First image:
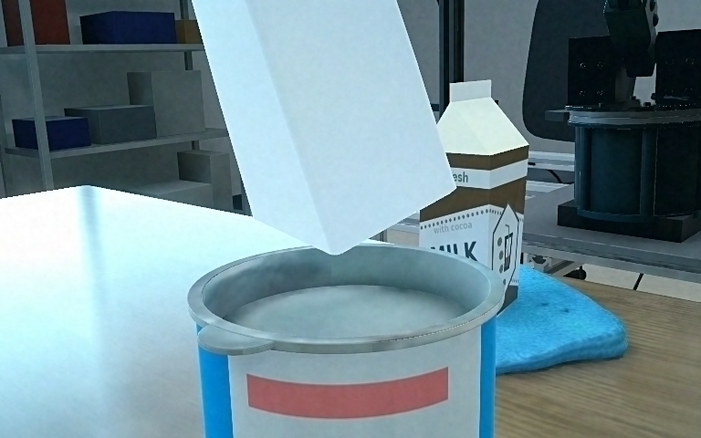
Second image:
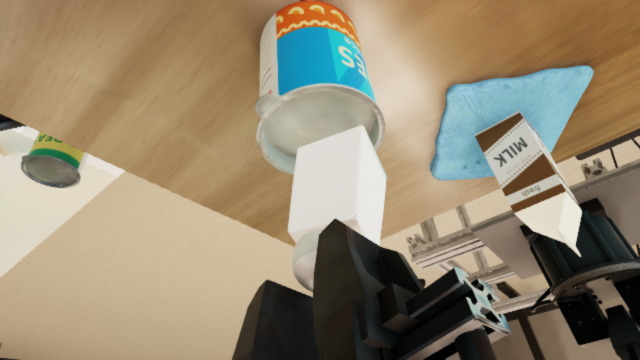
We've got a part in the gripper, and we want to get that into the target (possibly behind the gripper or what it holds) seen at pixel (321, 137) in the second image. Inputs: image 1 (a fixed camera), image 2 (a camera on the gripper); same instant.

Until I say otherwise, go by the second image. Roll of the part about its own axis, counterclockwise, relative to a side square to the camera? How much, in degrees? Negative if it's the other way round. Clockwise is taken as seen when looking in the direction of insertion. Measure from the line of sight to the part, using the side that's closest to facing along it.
26.0

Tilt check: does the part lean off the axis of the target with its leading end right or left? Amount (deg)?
8.5° right

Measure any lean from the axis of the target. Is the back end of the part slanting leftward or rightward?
It slants leftward.

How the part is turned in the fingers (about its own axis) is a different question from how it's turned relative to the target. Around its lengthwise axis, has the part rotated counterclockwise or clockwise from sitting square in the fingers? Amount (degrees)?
31.1° clockwise

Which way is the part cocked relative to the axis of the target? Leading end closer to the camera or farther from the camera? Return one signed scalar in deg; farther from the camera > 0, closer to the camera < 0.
16.9

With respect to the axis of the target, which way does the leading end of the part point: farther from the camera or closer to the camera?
farther

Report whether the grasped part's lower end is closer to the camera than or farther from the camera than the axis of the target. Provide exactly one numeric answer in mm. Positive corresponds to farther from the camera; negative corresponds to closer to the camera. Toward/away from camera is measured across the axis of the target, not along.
4

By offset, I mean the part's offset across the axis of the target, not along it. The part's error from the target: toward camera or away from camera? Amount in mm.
Away from camera, 4 mm.
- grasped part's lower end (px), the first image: (349, 205)
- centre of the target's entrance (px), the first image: (345, 283)
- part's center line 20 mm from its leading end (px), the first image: (324, 122)
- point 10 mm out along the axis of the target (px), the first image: (344, 238)
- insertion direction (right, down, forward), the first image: [0.03, 0.97, 0.22]
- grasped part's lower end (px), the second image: (341, 162)
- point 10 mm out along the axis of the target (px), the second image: (323, 152)
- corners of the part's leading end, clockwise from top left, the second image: (293, 147), (365, 123), (387, 177), (320, 195)
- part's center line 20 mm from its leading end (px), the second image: (338, 186)
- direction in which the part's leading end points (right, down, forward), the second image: [0.10, -0.60, 0.80]
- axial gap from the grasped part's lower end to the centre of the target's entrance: 15 mm
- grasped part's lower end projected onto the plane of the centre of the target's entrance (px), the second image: (337, 140)
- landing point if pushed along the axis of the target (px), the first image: (351, 270)

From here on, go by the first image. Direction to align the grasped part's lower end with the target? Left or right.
left
